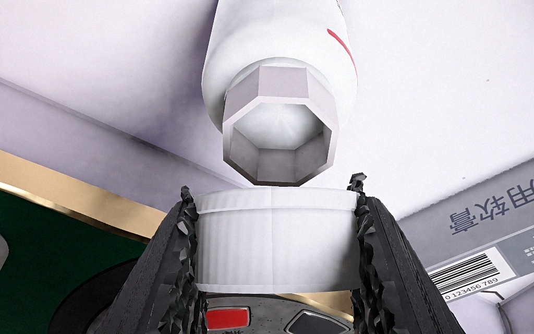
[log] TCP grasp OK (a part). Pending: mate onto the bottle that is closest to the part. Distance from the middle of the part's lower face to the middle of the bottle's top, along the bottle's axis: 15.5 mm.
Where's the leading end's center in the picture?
(277, 198)
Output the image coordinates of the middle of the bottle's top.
(279, 145)
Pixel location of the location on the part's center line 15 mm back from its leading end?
(278, 285)
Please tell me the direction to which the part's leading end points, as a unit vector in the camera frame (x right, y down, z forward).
[-0.01, -0.98, 0.18]
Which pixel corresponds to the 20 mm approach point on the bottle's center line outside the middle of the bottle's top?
(280, 218)
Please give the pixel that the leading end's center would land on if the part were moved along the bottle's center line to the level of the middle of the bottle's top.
(277, 143)
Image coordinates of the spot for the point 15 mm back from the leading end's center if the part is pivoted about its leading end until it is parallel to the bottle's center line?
(277, 267)
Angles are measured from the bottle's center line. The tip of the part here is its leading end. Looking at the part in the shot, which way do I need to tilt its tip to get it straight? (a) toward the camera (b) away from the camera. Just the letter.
b
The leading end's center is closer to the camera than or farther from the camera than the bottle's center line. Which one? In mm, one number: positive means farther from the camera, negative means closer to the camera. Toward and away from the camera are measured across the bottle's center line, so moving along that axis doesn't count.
-0.4
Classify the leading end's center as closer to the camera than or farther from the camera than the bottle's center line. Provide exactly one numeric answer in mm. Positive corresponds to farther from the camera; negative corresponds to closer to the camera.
-0.4
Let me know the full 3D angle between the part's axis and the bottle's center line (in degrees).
38.5 degrees
